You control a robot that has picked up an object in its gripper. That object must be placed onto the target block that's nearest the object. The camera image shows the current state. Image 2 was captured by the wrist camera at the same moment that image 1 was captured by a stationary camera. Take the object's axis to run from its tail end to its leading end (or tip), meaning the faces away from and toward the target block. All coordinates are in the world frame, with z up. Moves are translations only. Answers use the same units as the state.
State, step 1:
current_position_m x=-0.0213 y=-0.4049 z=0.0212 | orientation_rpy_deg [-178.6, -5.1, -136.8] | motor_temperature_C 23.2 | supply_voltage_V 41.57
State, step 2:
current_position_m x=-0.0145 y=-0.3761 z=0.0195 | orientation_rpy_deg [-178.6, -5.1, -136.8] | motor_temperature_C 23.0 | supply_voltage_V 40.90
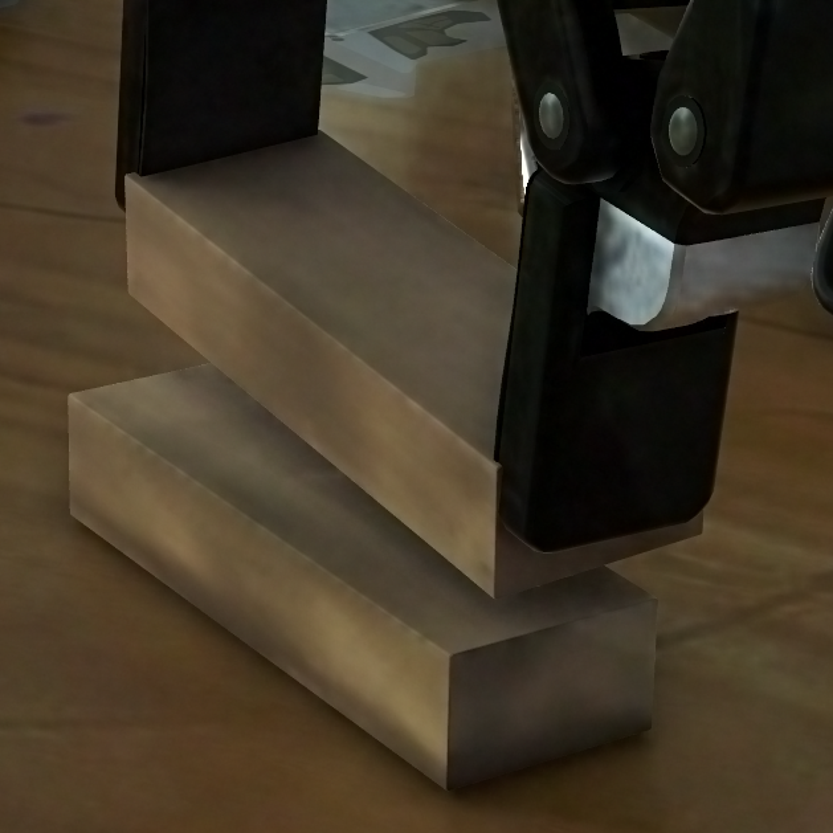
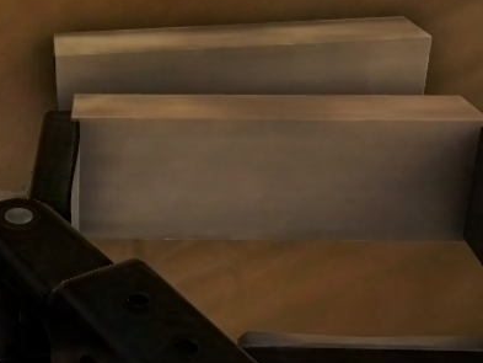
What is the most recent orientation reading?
[-178.6, -5.1, -136.8]
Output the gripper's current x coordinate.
-0.0145
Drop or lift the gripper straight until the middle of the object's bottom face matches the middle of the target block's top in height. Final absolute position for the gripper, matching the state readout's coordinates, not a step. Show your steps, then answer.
Now at x=-0.0145 y=-0.3761 z=0.0195
Move by x=0.0000 y=0.0000 z=-0.0064
x: -0.0145 + 0.0000 = -0.0145
y: -0.3761 + 0.0000 = -0.3761
z: 0.0195 - 0.0064 = 0.0131
Answer: x=-0.0145 y=-0.3761 z=0.0131
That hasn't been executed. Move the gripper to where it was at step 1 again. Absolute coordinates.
x=-0.0213 y=-0.4049 z=0.0212
